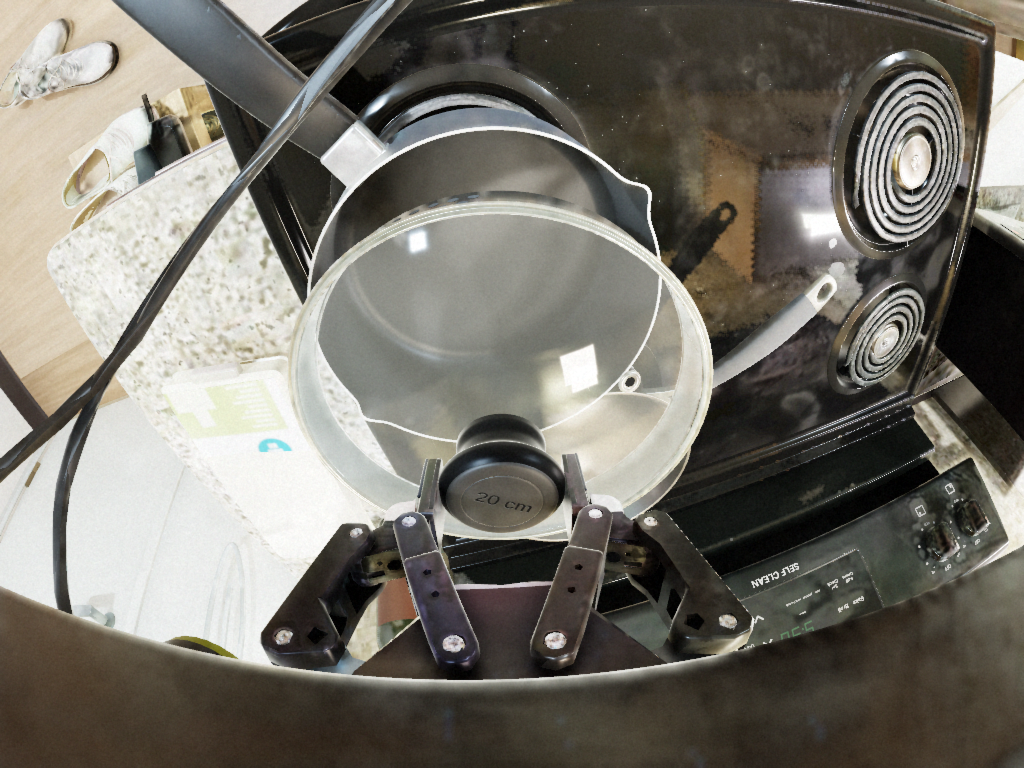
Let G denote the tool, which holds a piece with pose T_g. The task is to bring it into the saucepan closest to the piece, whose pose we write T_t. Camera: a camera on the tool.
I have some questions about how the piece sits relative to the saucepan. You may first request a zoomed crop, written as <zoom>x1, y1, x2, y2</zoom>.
<zoom>200, 0, 760, 560</zoom>
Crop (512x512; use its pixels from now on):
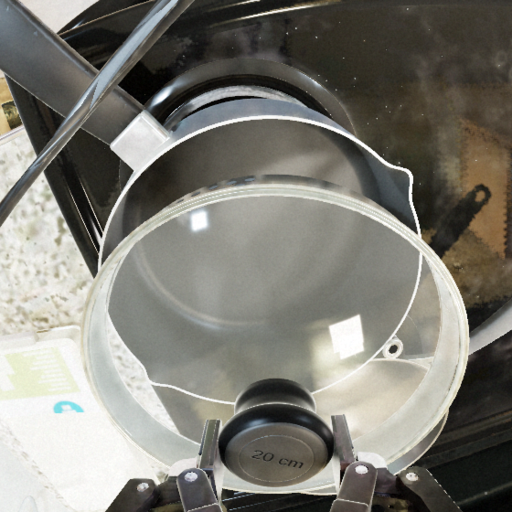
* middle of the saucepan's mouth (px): (266, 286)
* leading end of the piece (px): (273, 346)
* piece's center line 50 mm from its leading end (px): (275, 408)
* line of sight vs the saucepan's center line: 32 deg
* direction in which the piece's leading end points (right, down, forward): [-0.03, -0.60, 0.80]
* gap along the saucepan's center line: 37.2 mm
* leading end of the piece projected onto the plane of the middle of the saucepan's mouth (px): (265, 309)
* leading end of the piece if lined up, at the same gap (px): (274, 321)
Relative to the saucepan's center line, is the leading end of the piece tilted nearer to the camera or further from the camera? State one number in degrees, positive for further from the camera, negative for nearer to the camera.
4
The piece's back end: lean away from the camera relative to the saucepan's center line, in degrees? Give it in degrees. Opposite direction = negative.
-4
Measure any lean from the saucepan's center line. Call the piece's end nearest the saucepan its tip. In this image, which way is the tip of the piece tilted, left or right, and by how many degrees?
Right, 7 degrees
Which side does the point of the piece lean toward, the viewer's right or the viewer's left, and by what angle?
The viewer's right, 7°
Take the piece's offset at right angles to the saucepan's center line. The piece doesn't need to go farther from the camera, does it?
No, it doesn't.
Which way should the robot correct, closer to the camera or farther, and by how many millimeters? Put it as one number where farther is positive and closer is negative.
-16.9 mm
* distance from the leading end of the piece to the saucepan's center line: 17.3 mm
